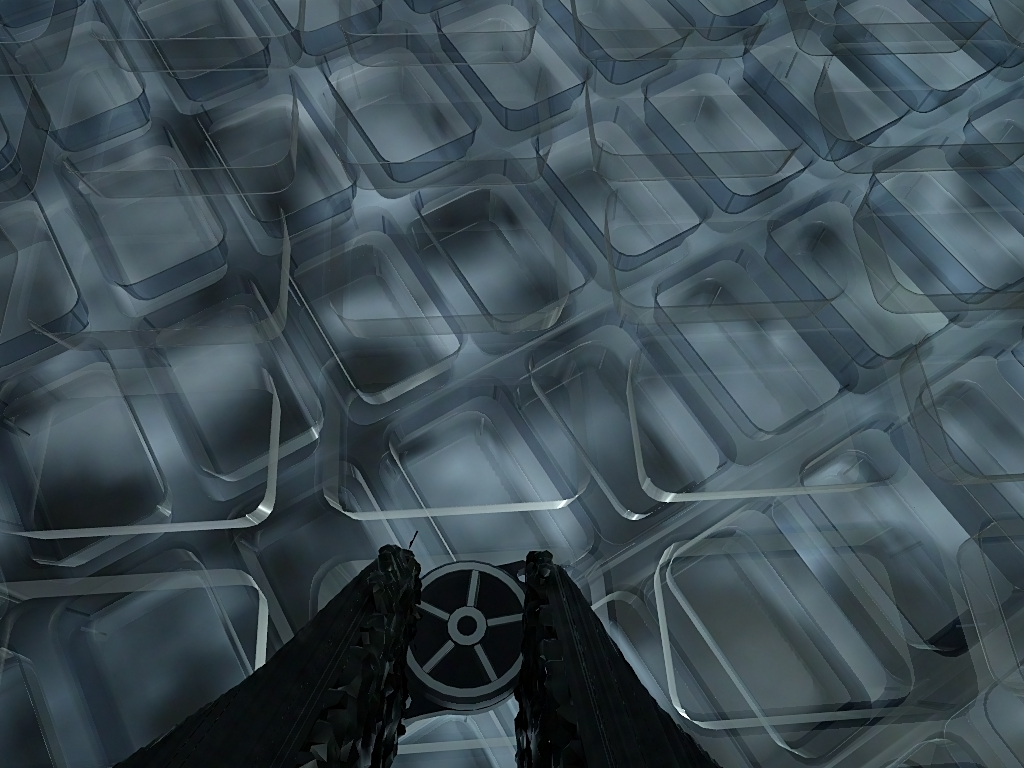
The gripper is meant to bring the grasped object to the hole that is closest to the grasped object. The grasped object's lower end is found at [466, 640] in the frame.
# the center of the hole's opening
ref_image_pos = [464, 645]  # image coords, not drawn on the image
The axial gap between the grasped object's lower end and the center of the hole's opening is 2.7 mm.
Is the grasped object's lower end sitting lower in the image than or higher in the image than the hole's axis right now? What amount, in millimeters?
Higher, 0.4 mm

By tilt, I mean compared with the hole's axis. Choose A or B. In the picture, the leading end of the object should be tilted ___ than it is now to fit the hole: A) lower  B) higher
B
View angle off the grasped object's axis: 16°
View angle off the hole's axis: 5°
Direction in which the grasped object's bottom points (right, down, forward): [-0.05, 0.58, 0.81]
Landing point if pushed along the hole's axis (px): [467, 642]
